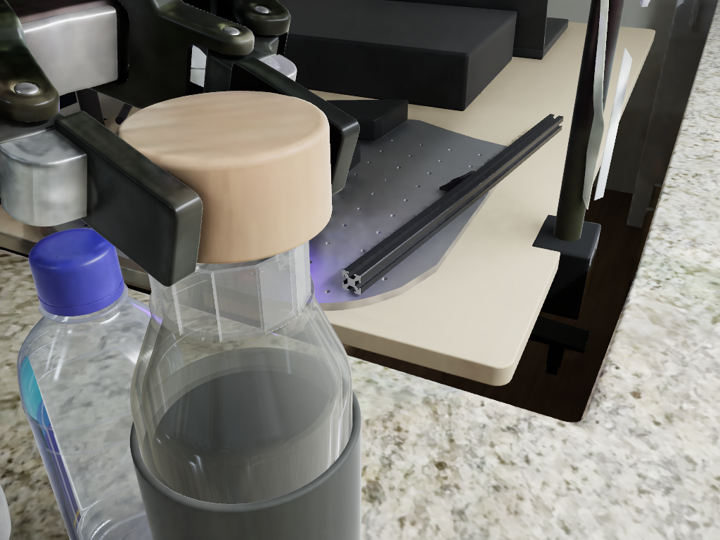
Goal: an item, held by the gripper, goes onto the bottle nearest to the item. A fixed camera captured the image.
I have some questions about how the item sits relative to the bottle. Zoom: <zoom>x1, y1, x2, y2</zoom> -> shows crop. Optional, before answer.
<zoom>50, 50, 420, 420</zoom>
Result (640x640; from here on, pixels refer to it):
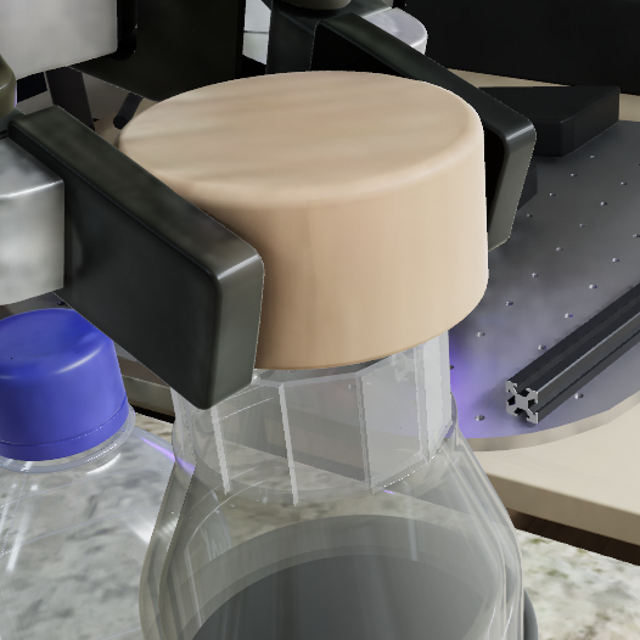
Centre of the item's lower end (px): (318,285)
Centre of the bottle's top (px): (304,311)
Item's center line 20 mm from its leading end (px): (302,146)
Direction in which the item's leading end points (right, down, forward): [0.01, 0.85, 0.52]
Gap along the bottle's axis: 7 mm
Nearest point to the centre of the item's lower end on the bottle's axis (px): (299,269)
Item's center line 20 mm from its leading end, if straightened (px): (303,146)
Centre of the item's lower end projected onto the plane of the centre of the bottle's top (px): (323,328)

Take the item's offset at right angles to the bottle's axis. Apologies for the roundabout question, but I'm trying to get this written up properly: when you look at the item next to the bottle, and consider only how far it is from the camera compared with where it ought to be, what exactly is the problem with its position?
It's too close to the camera

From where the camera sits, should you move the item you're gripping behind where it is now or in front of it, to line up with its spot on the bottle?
Behind

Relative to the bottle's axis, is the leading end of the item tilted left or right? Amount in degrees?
0°

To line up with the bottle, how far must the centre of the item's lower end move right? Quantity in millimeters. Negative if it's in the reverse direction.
-2

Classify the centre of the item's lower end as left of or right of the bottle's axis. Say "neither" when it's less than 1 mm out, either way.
Right
